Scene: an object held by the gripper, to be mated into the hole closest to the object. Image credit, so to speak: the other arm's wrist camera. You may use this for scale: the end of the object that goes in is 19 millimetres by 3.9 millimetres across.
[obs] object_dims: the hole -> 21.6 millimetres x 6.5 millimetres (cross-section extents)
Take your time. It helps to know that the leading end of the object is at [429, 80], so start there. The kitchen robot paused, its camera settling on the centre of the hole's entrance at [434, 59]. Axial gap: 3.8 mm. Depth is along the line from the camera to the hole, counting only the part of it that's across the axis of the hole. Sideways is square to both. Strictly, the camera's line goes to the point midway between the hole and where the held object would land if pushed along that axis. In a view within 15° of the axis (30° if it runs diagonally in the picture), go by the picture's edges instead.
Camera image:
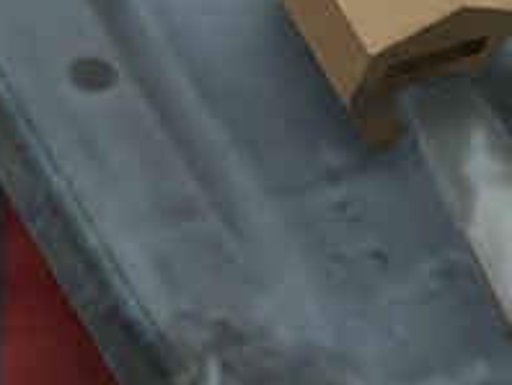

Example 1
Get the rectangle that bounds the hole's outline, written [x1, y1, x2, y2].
[378, 34, 491, 83]
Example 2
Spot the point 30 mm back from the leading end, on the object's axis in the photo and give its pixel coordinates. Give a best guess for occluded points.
[507, 221]
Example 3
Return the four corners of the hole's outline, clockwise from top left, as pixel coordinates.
[387, 65], [491, 34], [480, 53], [378, 83]
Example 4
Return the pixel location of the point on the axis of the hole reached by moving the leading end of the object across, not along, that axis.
[444, 74]
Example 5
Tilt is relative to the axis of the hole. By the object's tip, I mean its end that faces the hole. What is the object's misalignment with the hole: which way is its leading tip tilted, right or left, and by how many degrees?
Right, 4.1 degrees
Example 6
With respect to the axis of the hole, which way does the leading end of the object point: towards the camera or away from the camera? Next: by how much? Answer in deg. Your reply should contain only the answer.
Towards, 10.1°
